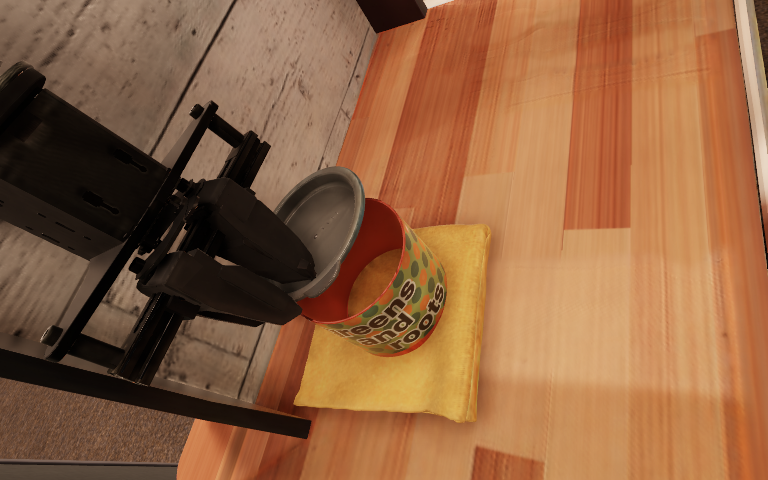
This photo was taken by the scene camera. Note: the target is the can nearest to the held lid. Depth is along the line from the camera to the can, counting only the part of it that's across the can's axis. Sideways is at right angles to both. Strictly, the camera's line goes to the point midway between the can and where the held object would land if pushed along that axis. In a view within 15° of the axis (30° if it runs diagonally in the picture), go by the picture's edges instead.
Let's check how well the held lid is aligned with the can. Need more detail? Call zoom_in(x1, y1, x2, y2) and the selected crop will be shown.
zoom_in(210, 140, 430, 360)
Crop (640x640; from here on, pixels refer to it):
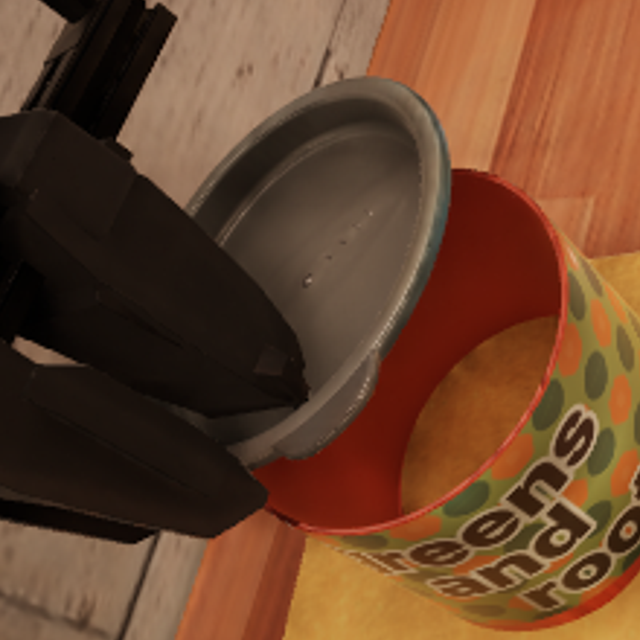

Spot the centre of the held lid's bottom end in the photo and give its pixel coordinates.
(303, 284)

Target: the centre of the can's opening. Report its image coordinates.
(385, 339)

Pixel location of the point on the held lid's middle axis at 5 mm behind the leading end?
(279, 269)

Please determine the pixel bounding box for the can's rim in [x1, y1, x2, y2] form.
[229, 172, 560, 529]

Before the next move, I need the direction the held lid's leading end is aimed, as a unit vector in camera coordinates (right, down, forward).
[0.61, 0.45, 0.65]

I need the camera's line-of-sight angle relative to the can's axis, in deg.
44

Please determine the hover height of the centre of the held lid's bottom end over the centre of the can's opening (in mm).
14.5

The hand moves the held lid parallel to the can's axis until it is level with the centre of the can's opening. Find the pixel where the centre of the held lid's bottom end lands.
(357, 327)

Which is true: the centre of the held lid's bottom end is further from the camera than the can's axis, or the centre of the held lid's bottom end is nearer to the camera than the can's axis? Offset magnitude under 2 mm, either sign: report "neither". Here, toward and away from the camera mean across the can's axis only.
Further

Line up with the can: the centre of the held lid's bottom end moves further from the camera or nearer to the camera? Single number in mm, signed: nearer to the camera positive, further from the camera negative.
6.5

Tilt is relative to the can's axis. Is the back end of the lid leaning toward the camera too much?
No

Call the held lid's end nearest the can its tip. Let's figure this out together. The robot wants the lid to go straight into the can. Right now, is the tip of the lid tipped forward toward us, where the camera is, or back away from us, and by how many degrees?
Forward toward us, 8 degrees.

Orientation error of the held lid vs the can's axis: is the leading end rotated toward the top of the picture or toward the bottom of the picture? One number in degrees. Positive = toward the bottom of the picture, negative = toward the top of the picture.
-5

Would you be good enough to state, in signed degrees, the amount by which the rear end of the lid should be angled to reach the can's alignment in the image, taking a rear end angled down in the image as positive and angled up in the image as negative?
-5°
